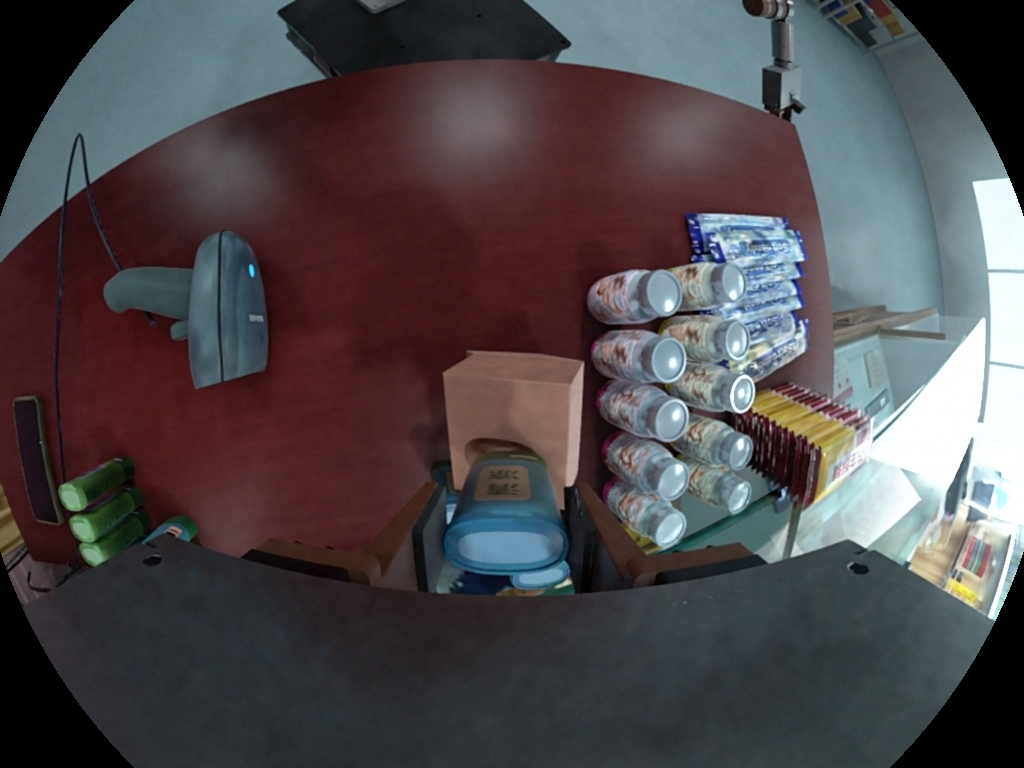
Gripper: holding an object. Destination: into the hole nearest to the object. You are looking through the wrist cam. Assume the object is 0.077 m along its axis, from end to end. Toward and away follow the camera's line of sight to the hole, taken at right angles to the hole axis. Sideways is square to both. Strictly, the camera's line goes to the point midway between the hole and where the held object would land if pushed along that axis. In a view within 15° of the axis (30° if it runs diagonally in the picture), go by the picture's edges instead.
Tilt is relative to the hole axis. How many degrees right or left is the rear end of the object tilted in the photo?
8.9° right.

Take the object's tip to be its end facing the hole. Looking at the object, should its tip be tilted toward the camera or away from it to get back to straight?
toward

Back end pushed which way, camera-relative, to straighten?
Away from the camera.

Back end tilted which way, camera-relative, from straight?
Toward the camera.

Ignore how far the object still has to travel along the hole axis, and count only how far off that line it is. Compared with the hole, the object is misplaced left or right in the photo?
Right

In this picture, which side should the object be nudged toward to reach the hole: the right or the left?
It should be nudged toward the left.

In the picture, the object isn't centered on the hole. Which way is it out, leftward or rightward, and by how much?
Rightward, 7 mm
